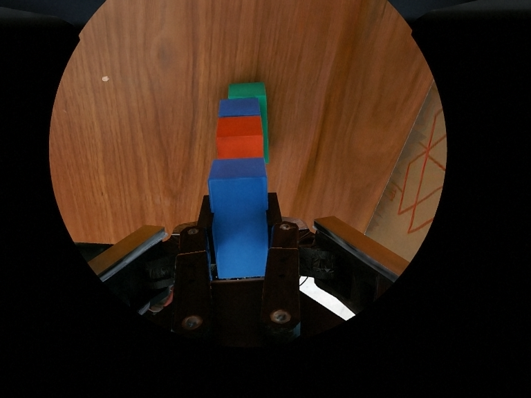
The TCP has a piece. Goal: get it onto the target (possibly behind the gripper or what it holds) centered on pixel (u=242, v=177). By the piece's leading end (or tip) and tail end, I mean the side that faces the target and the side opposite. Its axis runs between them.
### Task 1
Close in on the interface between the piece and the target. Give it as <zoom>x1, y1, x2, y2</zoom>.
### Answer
<zoom>140, 90, 350, 300</zoom>
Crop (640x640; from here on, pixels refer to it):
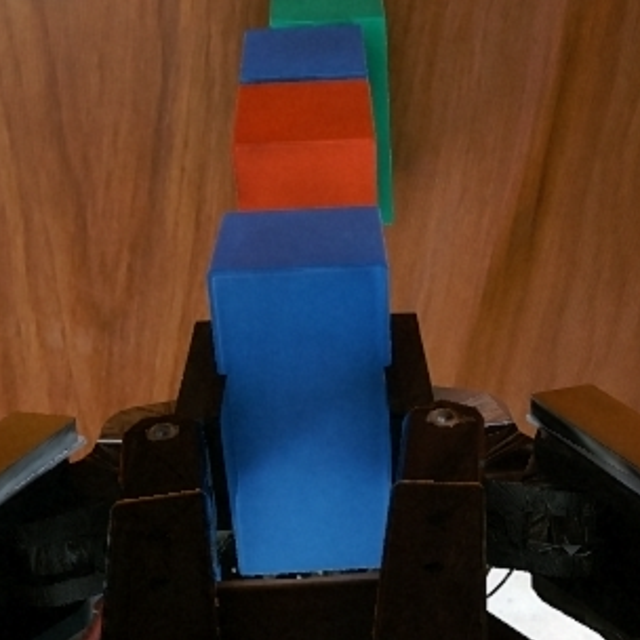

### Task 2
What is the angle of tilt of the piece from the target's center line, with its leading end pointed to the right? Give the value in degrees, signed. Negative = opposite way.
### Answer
0.4

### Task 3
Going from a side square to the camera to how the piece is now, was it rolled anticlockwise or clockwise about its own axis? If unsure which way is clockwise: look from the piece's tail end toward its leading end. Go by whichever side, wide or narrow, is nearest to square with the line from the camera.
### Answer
Anticlockwise

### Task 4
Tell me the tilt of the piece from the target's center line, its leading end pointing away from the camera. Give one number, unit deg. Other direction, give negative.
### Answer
12.4

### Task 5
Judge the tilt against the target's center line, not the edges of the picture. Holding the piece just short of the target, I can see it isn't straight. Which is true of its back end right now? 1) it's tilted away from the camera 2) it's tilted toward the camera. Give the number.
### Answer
2

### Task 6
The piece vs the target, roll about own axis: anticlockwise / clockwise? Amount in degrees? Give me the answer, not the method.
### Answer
0.3 deg clockwise

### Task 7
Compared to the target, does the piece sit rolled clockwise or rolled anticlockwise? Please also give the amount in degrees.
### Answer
0.3 deg clockwise
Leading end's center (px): (310, 353)
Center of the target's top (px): (312, 266)
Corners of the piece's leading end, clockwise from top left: (221, 210), (379, 203), (387, 477), (249, 485)
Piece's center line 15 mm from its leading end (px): (310, 390)
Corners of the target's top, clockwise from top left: (229, 145), (377, 138), (383, 368), (257, 375)
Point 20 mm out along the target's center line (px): (313, 322)
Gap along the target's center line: 29.9 mm
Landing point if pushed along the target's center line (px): (309, 265)
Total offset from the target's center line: 0.7 mm
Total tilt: 12.4 deg
